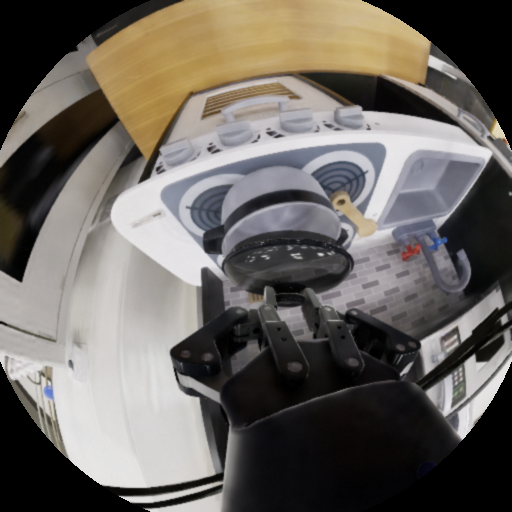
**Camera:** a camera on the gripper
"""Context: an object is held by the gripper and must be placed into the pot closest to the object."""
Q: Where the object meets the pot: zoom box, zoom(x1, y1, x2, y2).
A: zoom(180, 140, 390, 350)
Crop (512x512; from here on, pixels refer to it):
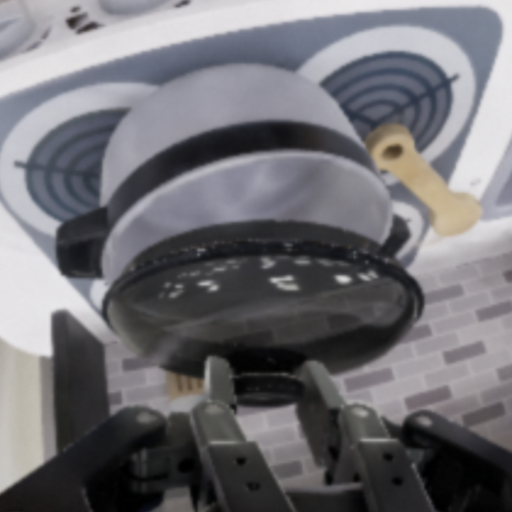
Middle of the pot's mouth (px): [253, 259]
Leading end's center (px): [262, 299]
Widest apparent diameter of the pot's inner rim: 283 px
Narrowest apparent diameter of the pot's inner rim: 147 px
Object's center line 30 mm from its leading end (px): [263, 375]
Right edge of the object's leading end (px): [404, 290]
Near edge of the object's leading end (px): [243, 219]
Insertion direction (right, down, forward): [-0.14, -0.87, 0.47]
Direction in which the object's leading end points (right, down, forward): [0.05, -0.90, 0.44]
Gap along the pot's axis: 2.19 cm
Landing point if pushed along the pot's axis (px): [250, 251]
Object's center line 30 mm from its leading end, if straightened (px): [280, 374]

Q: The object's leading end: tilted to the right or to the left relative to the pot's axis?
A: Right

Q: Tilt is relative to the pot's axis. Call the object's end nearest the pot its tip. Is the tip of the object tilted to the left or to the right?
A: The tip is tilted to the right.

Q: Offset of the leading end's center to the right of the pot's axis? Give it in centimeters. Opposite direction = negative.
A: -0.01

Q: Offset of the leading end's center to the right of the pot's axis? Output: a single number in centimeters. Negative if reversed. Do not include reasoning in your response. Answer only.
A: -0.01

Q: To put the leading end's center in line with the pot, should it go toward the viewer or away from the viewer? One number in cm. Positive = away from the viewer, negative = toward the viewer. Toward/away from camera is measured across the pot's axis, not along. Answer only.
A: 0.67

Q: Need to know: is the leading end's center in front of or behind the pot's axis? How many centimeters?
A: In front, 0.67 cm
